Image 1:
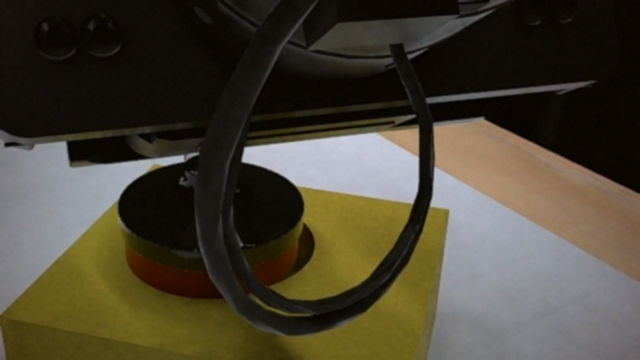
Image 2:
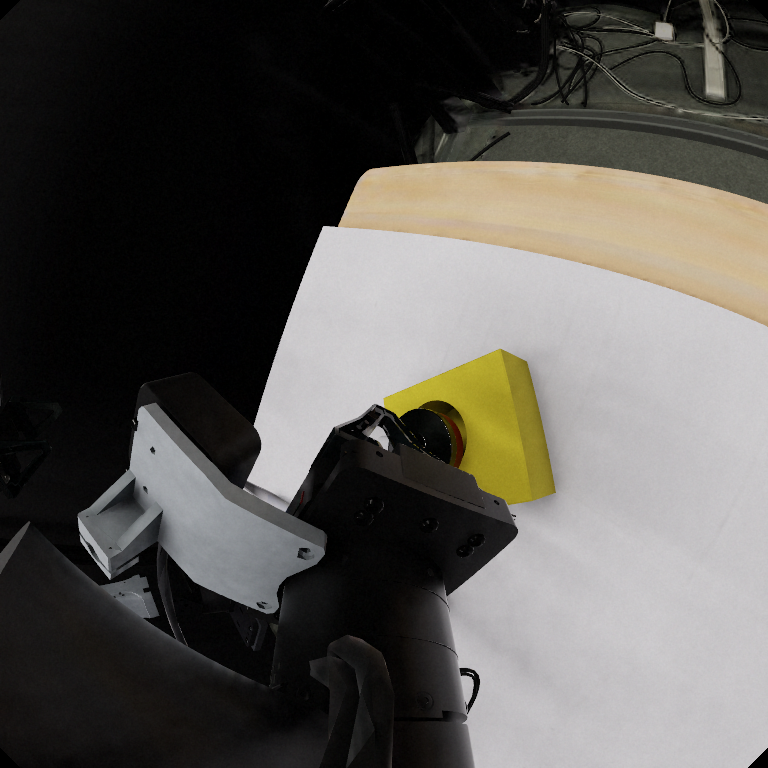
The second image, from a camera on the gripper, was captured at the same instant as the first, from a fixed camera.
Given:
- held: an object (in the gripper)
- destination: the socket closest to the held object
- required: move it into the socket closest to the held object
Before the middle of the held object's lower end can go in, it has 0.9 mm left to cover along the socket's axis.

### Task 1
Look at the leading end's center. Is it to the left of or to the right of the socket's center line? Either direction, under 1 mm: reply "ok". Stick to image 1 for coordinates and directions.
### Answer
left
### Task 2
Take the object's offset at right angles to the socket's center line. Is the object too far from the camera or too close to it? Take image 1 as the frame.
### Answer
Too close to the camera, by 5.1 mm.
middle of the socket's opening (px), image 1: (226, 241)
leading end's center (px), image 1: (212, 248)
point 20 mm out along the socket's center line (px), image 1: (225, 181)
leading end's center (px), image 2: (432, 448)
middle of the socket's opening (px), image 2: (433, 439)
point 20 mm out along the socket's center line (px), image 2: (414, 438)
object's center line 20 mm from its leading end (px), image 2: (413, 448)
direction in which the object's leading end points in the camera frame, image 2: [0.69, 0.14, 0.71]
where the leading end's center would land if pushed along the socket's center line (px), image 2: (432, 448)
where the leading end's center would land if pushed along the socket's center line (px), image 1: (212, 251)
